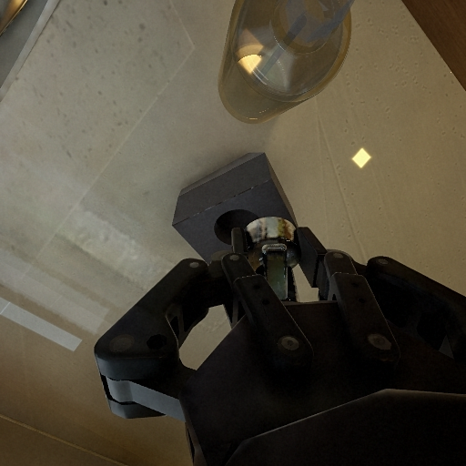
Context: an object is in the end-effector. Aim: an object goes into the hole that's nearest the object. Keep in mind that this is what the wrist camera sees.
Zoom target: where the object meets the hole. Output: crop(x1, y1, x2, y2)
crop(160, 100, 380, 320)
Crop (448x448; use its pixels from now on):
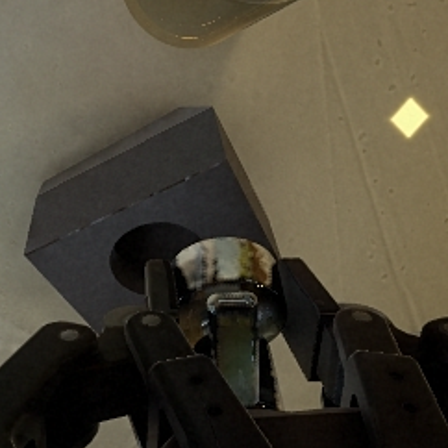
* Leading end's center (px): (221, 276)
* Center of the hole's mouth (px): (158, 261)
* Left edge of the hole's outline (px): (110, 267)
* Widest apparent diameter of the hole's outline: 98 px
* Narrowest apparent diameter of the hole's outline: 74 px
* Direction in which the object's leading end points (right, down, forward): [0.01, -0.72, 0.69]
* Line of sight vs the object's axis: 47°
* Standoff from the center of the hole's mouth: 25.2 mm
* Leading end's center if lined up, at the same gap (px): (162, 310)
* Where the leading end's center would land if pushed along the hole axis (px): (212, 228)

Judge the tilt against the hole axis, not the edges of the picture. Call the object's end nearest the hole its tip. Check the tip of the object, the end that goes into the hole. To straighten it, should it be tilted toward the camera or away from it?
Away from it

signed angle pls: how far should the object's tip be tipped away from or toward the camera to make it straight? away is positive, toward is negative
+4°

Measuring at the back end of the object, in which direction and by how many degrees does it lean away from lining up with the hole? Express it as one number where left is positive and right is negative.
+3°

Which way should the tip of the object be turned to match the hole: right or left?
Left

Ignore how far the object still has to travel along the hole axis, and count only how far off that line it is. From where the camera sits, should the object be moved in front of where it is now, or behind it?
behind

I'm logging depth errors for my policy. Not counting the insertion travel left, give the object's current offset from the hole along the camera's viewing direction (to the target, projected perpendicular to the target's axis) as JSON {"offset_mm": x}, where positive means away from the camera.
{"offset_mm": -12.3}
